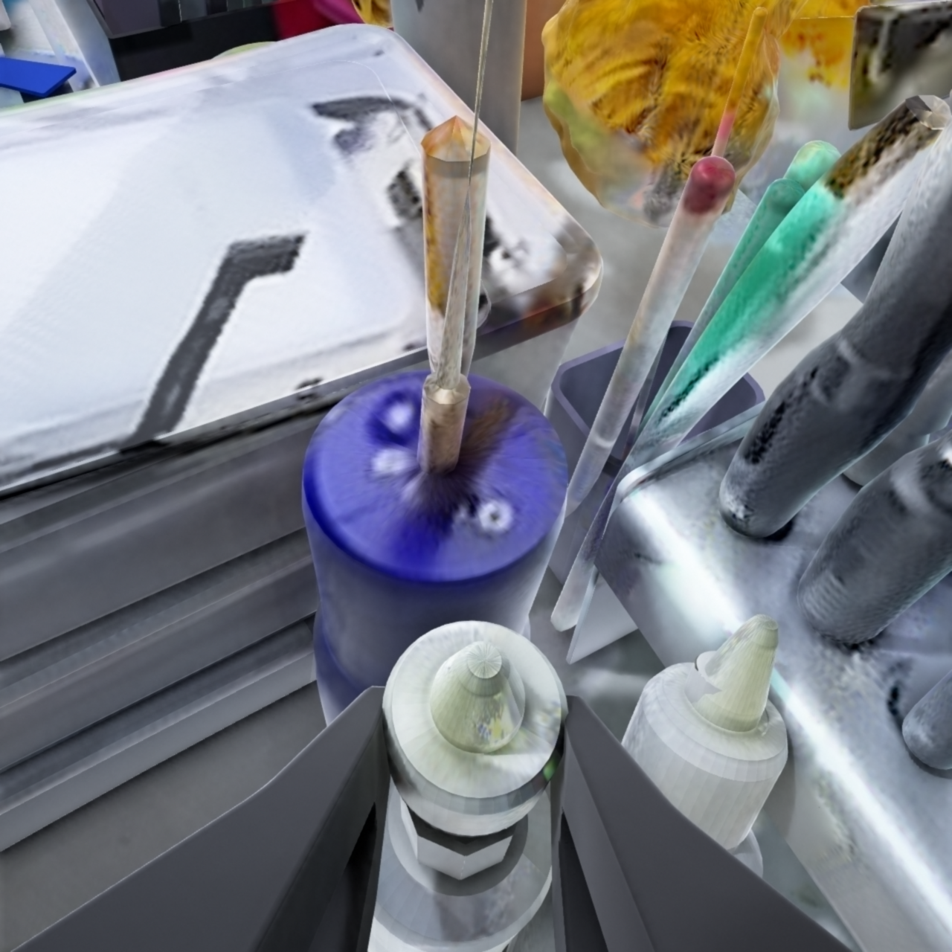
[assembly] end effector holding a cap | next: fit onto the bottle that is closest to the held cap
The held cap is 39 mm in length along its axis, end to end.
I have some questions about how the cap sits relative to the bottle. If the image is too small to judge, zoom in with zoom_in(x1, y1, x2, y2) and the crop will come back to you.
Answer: zoom_in(270, 512, 710, 952)
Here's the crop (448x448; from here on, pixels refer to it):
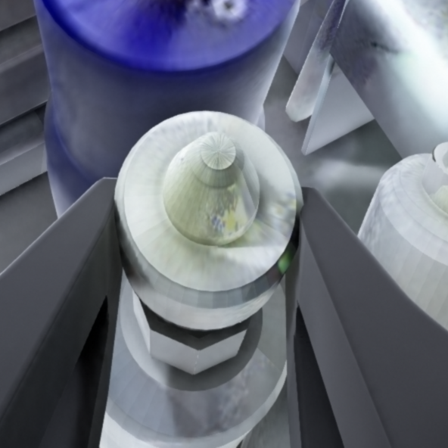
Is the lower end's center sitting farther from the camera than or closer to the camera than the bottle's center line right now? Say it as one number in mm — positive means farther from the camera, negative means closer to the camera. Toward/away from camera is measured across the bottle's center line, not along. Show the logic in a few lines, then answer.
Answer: Lower end at (201, 242), bottle at (198, 279)
Gap along the axis ≈ 4.4 mm
Pushed straight on, it lands at (200, 252)
Its miss has a component of 27.2 px farther from the camera
Scale that way ≈ 7.35 px/mm
Offset = 27.2 / 7.35 = 3.7 mm
=> 3.7
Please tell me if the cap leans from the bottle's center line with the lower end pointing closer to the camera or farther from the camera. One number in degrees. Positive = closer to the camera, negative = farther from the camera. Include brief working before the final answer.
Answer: If it were straight, the cap would be seen about 17° from end-on
It's seen about 13° from end-on
Its top leans 17 - 13 = 4° closer to the camera, so its lower end points farther from the camera
=> -4
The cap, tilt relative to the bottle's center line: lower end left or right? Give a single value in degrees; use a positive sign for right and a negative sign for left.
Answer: 1
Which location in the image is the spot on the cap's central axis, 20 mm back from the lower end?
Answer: (205, 201)
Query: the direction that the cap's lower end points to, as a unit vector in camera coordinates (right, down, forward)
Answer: [-0.03, 0.51, 0.86]
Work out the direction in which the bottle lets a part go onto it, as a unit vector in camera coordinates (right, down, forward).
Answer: [-0.06, 0.56, 0.82]
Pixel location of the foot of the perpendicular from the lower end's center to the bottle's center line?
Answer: (199, 270)
